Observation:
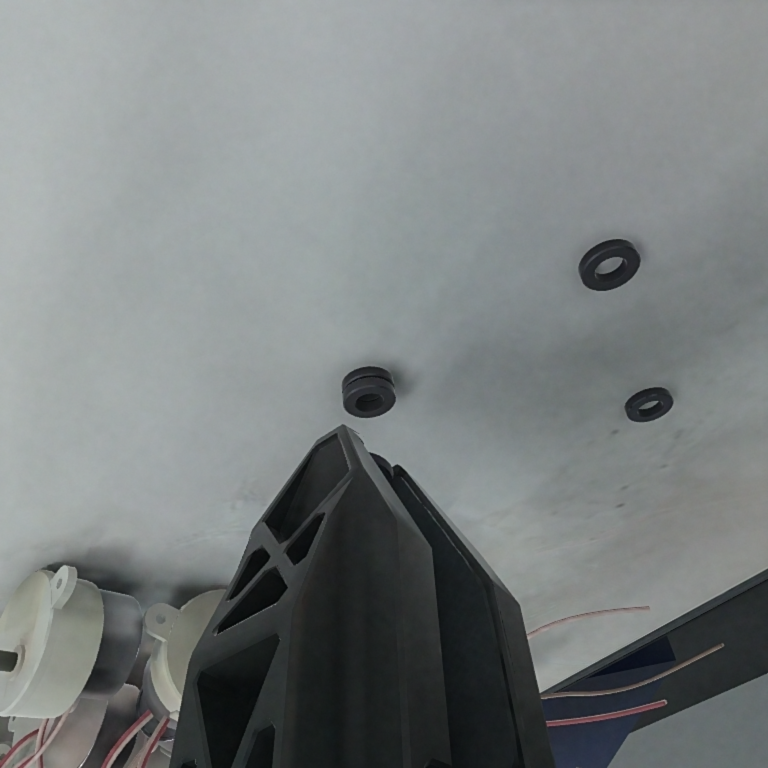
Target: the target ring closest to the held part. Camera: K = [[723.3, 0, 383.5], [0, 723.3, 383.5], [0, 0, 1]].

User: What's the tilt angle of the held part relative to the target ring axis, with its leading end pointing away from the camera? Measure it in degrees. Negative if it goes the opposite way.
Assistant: 9
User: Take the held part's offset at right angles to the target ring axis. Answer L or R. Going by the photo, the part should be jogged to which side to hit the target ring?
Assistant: R
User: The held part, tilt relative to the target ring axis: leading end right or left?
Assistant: right
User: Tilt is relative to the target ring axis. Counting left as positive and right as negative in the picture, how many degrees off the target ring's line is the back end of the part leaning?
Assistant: 11°
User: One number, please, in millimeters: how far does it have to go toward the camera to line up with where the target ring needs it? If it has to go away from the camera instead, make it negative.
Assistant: -3.1 mm
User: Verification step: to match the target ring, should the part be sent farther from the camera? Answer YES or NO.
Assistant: YES
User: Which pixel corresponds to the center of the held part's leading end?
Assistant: (364, 470)
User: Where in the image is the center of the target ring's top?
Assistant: (369, 403)
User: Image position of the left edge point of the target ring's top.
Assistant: (342, 406)
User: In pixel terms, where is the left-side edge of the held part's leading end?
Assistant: (334, 470)
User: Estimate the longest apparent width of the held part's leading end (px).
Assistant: 59 px
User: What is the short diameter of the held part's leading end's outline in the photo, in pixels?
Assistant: 38 px
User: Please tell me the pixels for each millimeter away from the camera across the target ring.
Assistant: 3.4
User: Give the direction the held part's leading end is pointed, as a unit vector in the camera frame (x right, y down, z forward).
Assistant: [0.06, -0.68, 0.73]
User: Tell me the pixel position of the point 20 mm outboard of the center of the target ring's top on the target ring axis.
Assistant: (384, 501)
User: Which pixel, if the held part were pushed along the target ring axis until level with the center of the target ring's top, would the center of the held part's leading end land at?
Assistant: (353, 394)
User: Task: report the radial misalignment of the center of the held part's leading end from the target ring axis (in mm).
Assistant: 4.0 mm
